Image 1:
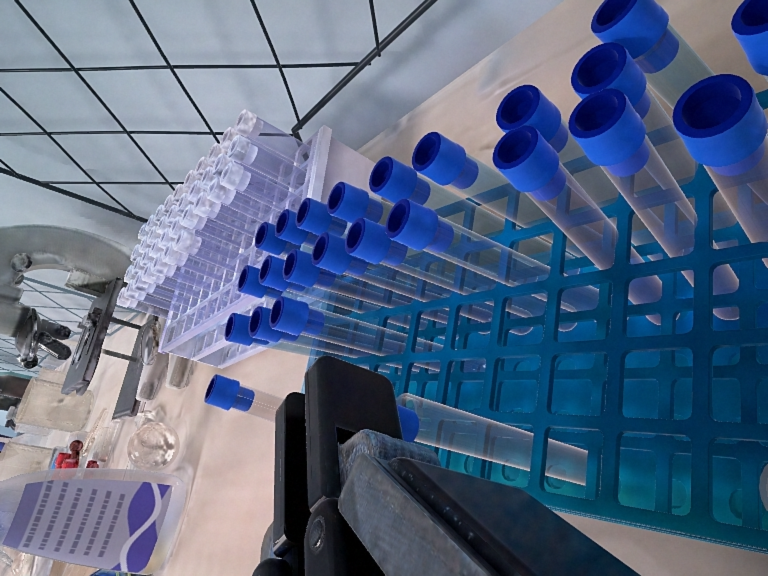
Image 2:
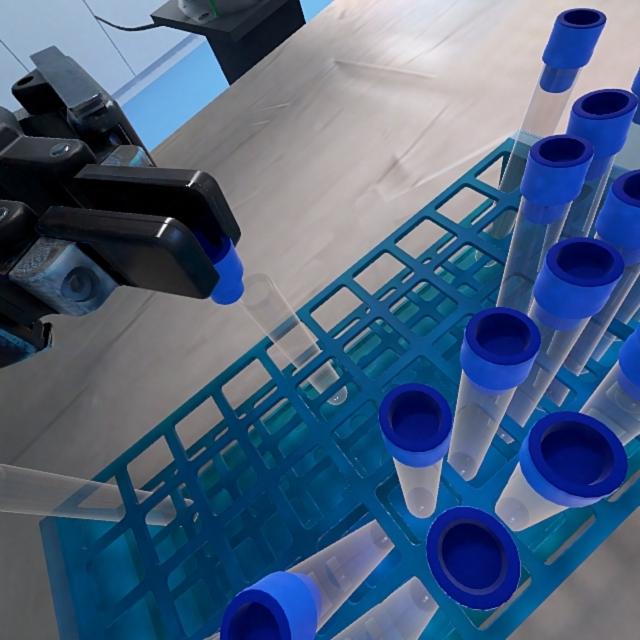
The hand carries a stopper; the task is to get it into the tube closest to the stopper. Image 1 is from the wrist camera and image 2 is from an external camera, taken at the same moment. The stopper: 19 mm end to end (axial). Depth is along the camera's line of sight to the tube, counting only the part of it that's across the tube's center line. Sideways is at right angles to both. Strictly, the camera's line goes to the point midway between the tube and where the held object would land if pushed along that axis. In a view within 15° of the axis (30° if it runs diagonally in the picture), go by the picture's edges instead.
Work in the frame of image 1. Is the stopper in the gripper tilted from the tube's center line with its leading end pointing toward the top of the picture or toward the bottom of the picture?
Down

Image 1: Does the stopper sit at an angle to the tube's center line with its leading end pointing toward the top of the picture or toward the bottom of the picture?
Down

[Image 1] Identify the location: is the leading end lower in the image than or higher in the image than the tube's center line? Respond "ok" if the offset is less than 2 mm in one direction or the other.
Lower

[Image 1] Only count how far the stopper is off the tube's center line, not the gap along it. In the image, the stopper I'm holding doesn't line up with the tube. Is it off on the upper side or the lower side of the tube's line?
lower

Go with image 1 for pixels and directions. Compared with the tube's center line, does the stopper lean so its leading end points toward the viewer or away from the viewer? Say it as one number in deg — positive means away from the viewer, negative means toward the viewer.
-10

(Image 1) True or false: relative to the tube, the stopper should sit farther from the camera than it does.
True

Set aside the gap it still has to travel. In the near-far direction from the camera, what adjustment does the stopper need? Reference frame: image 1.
Move it farther from the camera.
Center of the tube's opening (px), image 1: (402, 414)
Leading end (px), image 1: (409, 430)
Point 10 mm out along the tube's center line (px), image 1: (373, 406)
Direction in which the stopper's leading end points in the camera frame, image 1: [0.84, 0.40, 0.37]
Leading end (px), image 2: (228, 292)
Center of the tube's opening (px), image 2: (254, 290)
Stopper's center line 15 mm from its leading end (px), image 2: (209, 257)
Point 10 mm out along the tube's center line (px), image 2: (237, 269)
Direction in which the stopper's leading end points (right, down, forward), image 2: [0.09, 0.51, 0.85]
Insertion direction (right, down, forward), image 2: [0.29, 0.47, 0.83]
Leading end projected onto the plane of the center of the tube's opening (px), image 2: (231, 295)
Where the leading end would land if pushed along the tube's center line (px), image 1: (414, 431)

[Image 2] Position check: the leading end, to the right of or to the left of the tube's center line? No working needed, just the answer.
Left

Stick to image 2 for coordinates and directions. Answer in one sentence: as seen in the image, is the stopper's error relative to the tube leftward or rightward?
Its error is leftward.
